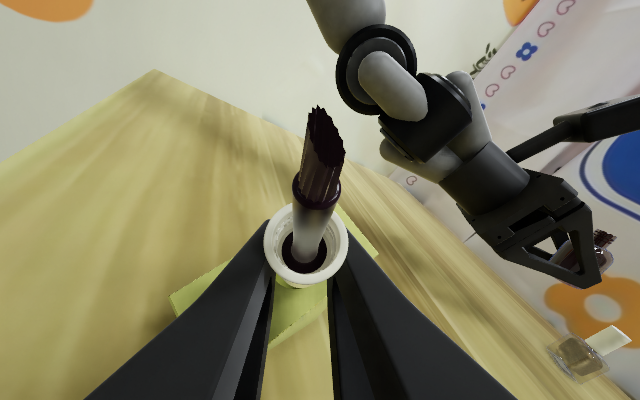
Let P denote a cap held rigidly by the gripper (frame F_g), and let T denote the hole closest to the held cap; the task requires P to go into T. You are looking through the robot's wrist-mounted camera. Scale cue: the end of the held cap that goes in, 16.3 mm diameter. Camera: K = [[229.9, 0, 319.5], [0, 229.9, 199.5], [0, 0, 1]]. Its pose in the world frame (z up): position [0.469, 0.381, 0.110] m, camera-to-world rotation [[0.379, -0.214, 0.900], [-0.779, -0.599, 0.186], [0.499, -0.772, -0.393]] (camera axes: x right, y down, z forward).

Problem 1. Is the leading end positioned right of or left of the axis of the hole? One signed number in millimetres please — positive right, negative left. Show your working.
Leading end at [301, 264], hole at [295, 261]
Gap along the axis ≈ 7.9 mm
Pushed straight in, it lands at [299, 269]
Its miss has a component of 4.1 px right
Scale that way ≈ 2.55 px/mm
Offset = 4.1 / 2.55 = 1.6 mm
Answer: 1.6
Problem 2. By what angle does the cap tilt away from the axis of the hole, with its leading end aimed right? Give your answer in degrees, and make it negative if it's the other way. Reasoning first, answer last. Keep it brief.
Leading end at [301, 264]
50 mm back along its center line: [309, 226]
If it were straight, that would be at [325, 198]
The difference has a component of 15.9 px left
At about 5.94 px/mm, that's 15.9 / 5.94 = 2.7 mm
Its tail end leans asin(2.7 / 50) = 3° that way, so its leading end points right
Answer: 3
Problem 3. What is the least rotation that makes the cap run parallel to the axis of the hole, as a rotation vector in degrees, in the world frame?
[-1, 7, -1]
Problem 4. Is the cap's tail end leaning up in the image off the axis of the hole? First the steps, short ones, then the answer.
Leading end at [301, 264]
50 mm back along its center line: [309, 226]
If it were straight, that would be at [325, 198]
The difference has a component of 27.6 px down in the image
At about 5.42 px/mm, that's 27.6 / 5.42 = 5.1 mm
Its tail end leans asin(5.1 / 50) = 6° that way, so its leading end points up in the image
Answer: No
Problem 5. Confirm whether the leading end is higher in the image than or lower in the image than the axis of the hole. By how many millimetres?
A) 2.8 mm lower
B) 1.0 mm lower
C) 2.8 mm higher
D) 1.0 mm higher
A
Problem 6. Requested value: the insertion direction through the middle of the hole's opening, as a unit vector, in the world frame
[0.62, 0.00, -0.78]
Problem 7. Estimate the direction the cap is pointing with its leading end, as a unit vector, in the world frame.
[0.71, 0.02, -0.71]
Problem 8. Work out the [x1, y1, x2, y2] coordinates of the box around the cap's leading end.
[279, 243, 323, 288]
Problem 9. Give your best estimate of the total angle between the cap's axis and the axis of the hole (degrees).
7
